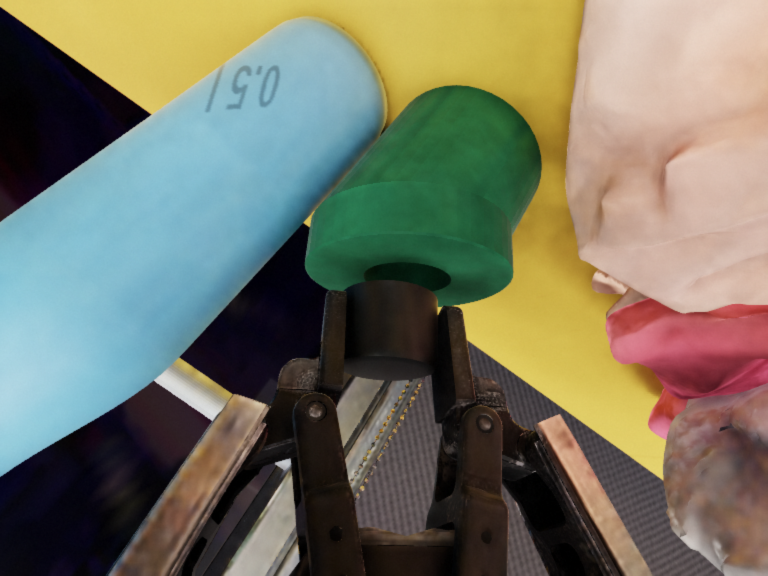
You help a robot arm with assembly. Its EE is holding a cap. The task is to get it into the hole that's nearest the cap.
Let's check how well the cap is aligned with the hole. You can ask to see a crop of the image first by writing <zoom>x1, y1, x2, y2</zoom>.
<zoom>260, 130, 530, 400</zoom>
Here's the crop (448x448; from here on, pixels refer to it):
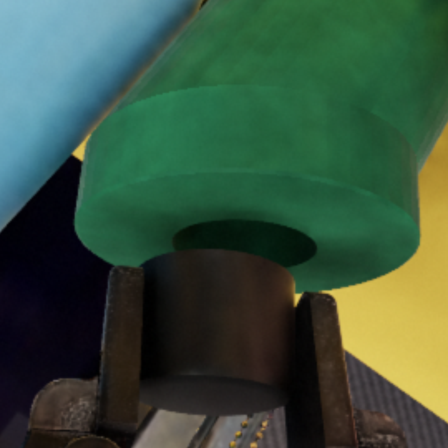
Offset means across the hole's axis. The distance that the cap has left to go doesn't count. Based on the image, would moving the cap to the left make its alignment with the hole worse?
Yes
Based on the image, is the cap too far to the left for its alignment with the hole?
Yes
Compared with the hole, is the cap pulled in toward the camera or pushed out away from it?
Pulled in
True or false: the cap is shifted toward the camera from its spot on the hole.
True
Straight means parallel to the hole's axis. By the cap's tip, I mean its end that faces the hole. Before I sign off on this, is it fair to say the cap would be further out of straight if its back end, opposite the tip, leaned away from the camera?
No
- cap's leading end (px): [214, 283]
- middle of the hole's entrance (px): [243, 247]
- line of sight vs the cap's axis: 67 deg
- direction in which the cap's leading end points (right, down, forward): [0.05, -0.91, 0.41]
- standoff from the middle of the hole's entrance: 15.6 mm
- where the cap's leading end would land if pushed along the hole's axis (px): [218, 221]
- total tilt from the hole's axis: 6 deg
